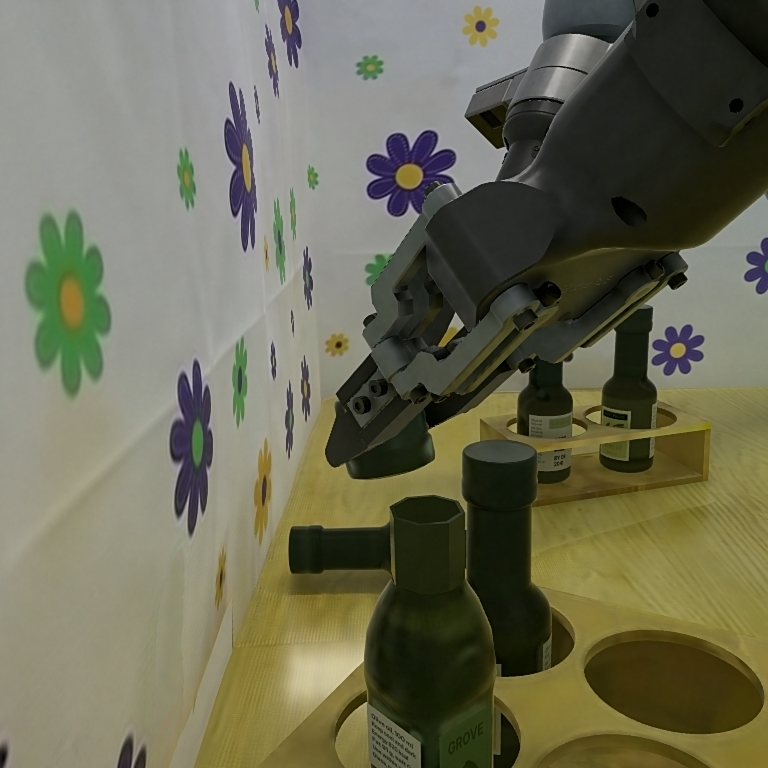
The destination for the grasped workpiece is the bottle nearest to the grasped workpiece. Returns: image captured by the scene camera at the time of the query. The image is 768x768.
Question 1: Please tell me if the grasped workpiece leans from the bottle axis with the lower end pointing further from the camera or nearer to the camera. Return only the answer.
nearer
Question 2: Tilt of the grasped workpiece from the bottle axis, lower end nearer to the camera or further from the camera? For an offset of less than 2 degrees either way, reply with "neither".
nearer
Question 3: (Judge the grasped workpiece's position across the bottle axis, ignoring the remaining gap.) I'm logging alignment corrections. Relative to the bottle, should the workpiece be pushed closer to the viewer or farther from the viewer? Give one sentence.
It should be pushed closer to the viewer.
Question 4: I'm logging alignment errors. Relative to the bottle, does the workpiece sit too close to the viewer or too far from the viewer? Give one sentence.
It sits too far from the viewer.
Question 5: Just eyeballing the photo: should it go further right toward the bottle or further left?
It should go further right.
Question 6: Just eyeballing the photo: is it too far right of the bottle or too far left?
It's too far left.
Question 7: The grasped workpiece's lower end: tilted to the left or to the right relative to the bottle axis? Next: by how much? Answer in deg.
11.3 degrees right
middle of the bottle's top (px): [426, 509]
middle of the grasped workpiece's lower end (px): [393, 469]
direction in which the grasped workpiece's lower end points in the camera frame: [0.22, 0.97, 0.06]
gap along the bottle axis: 10.8 mm
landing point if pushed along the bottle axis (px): [393, 498]
